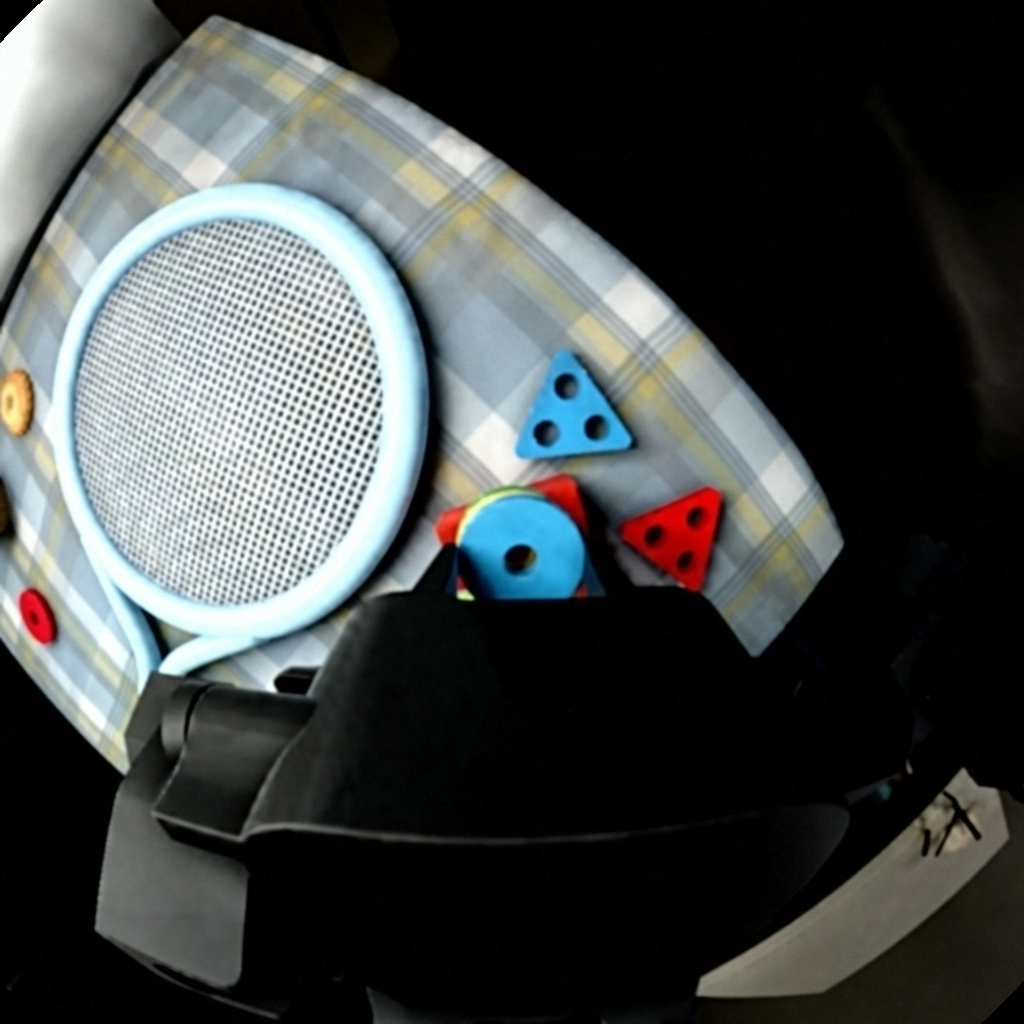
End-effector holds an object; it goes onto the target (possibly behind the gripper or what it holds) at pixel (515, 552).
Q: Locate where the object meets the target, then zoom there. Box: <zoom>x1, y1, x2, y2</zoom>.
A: <zoom>380, 420, 640, 680</zoom>
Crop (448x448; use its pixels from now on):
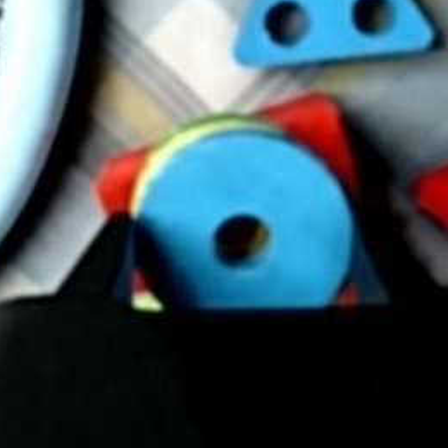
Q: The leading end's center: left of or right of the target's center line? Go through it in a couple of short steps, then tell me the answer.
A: Leading end at x=242, y=230, target at x=233, y=228
Gap along the axis ≈ 5.5 mm
Pushed straight on, it lands at x=241, y=221
Its miss has a component of 8.8 px right
Scale that way ≈ 4.69 px/mm
Offset = 8.8 / 4.69 = 1.9 mm
=> right
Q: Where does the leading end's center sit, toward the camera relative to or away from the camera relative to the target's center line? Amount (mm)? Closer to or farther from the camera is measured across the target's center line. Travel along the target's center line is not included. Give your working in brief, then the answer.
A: Leading end at x=242, y=230, target at x=233, y=228
Gap along the axis ≈ 5.5 mm
Pushed straight on, it lands at x=241, y=221
Its miss has a component of 5.9 px toward the camera
Scale that way ≈ 4.45 px/mm
Offset = 5.9 / 4.45 = 1.3 mm
=> 1.3 mm toward
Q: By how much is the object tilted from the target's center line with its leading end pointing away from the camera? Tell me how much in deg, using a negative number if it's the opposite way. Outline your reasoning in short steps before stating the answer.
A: Leading end at x=242, y=230
10 mm back along its center line: x=243, y=247
If it were straight, that would be at x=244, y=246
The difference has a component of 1.2 px away from the camera
At about 4.81 px/mm, that's 1.2 / 4.81 = 0.2 mm
Its back end leans asin(0.2 / 10) = 1° that way, so its leading end points toward the camera
=> -1
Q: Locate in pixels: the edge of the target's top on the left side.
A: x=130, y=239
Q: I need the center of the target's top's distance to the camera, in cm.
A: 17.6 cm
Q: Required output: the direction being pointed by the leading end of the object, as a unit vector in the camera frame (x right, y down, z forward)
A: [-0.01, -0.26, 0.97]
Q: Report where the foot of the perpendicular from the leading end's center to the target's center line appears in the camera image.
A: x=234, y=237
